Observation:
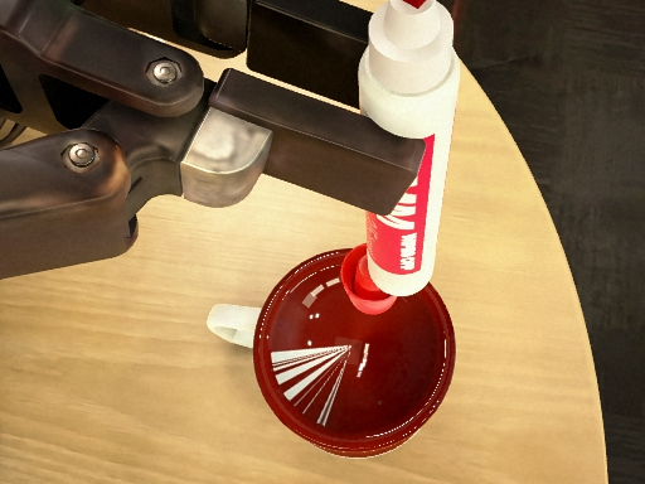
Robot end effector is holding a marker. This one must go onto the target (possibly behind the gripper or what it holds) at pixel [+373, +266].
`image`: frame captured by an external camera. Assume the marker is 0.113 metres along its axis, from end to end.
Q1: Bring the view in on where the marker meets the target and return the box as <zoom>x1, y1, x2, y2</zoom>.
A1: <zoom>330, 180, 480, 330</zoom>
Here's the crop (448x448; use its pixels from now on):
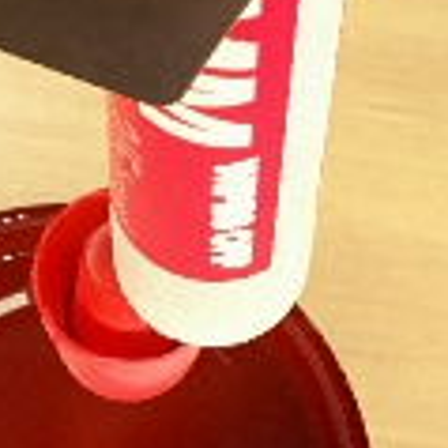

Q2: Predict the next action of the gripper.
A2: Tilt the marker's top 2.2° to the right and 3.7° toward the viewer, pivoting on its leading end. Shift the marker 7.7 mm to the left. Then push it straight on.

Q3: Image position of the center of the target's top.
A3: x=128, y=257

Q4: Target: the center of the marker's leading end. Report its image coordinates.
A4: x=210, y=258

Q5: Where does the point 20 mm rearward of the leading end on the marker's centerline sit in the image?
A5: x=214, y=174

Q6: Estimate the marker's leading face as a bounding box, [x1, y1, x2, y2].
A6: [114, 170, 307, 349]

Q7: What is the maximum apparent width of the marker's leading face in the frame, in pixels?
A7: 193

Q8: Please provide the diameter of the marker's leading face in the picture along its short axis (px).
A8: 178

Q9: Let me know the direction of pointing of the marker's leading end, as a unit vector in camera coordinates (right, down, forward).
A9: [0.09, 0.39, 0.92]

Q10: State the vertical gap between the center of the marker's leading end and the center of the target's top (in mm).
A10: 1.1

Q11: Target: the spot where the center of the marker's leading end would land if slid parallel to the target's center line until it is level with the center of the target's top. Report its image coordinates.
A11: x=210, y=261

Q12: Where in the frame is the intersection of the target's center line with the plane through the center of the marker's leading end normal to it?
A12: x=128, y=253
